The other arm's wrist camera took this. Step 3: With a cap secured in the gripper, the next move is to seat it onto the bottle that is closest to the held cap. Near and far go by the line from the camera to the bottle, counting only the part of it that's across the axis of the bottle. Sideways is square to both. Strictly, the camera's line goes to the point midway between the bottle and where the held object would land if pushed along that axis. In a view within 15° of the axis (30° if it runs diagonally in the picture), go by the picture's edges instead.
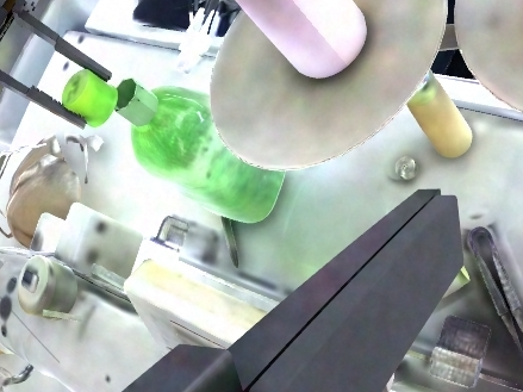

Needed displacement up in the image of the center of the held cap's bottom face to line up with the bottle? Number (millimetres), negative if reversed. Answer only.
18.4
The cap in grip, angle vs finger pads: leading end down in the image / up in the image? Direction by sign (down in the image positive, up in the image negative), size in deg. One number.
0
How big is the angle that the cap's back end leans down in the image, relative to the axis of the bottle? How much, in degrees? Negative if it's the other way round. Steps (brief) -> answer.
Leading end at (102, 106)
30 mm back along its center line: (79, 87)
If it were straight, that would be at (78, 89)
The difference has a component of 2.3 px up in the image
At about 1.31 px/mm, that's 2.3 / 1.31 = 1.8 mm
Its back end leans asin(1.8 / 30) = 3° that way, so its leading end points down in the image
Answer: -3
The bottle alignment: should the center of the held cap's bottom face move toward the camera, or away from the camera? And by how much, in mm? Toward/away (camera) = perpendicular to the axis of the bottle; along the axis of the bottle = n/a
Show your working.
Leading end at (102, 106), bottle at (123, 93)
Gap along the axis ≈ 3.9 mm
Pushed straight on, it lands at (105, 108)
Its miss has a component of 8.0 px away from the camera
Scale that way ≈ 0.7 px/mm
Offset = 8.0 / 0.7 = 11.4 mm
Answer: toward, 11.4 mm
